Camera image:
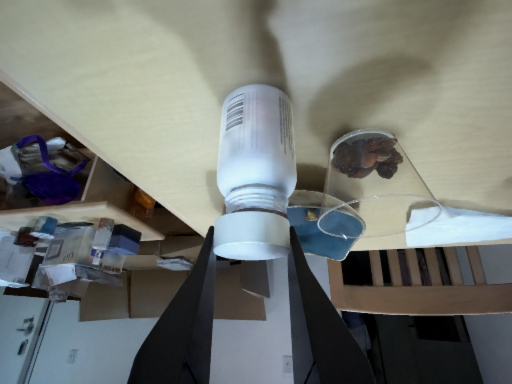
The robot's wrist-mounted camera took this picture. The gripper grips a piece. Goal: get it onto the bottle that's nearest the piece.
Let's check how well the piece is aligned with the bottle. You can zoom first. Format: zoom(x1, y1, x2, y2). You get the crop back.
zoom(200, 170, 320, 290)
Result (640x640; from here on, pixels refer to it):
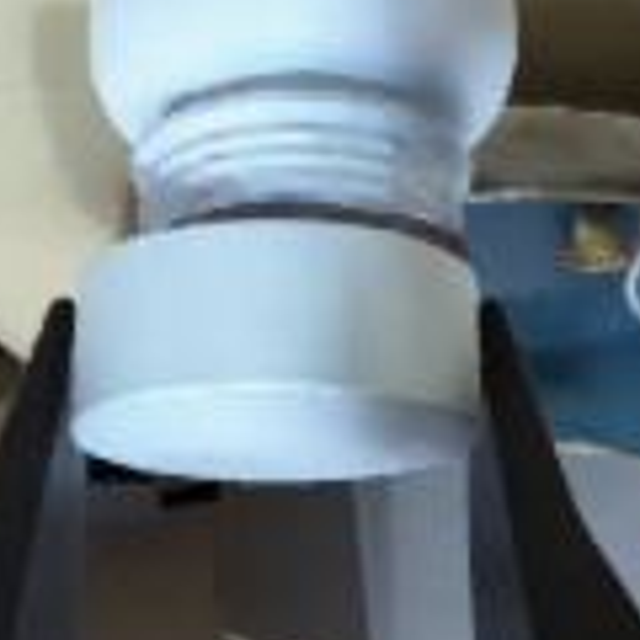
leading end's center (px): (277, 289)
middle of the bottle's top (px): (303, 272)
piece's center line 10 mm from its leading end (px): (276, 377)
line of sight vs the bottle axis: 69.2 degrees
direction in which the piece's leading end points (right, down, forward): [0.00, -0.91, 0.42]
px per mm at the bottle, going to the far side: 3.2
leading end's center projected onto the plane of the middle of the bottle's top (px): (277, 277)

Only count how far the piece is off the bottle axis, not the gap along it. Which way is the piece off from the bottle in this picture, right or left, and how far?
Left, 3 mm

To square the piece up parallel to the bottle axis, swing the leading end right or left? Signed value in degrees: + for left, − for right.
-0.4

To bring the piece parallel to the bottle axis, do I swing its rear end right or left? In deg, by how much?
left, 0.4 degrees

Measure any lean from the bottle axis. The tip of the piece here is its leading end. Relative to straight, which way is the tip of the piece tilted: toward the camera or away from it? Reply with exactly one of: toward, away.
toward

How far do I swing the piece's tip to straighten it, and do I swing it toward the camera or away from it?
1.8°, away from the camera
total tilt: 1.8 degrees
